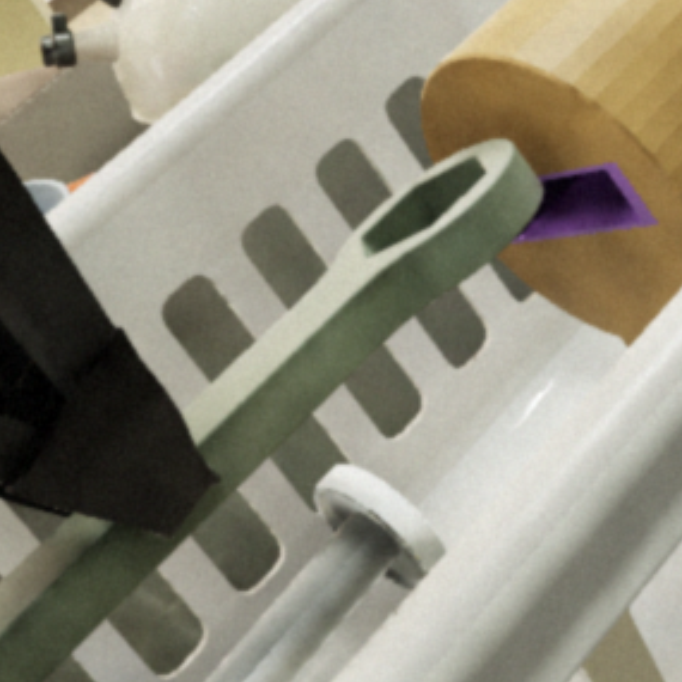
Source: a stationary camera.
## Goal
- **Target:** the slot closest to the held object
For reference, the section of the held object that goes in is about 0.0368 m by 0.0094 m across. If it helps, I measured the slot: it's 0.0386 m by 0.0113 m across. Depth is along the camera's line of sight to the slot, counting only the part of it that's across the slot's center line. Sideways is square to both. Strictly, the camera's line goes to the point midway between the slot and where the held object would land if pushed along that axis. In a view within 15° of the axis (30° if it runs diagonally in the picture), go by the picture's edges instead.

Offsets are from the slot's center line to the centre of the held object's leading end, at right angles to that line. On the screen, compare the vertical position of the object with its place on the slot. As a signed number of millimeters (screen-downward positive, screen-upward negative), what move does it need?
+12.1 mm
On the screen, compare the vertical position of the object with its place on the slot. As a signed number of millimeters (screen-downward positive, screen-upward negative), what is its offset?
-12.1 mm
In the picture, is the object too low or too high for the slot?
It's too high in the picture.
